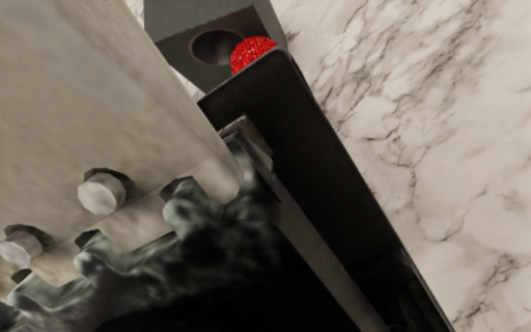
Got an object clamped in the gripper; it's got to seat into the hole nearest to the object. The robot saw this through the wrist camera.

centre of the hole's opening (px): [219, 49]
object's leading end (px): [255, 57]
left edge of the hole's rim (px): [192, 51]
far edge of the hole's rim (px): [222, 64]
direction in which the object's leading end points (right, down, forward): [-0.20, -0.83, 0.51]
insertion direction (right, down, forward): [-0.12, -0.96, 0.24]
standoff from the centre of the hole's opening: 11.9 mm
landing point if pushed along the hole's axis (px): [253, 44]
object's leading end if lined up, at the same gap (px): [220, 62]
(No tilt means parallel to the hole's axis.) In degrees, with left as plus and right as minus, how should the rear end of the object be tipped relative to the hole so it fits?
+5°
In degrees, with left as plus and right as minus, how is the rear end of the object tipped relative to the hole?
-5°
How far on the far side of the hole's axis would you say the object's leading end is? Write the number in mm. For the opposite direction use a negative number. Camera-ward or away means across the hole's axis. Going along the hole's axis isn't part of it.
-2.2
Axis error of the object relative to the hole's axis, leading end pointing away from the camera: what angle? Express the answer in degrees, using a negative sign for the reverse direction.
18
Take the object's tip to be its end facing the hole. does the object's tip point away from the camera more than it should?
yes
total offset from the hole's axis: 26.8 mm
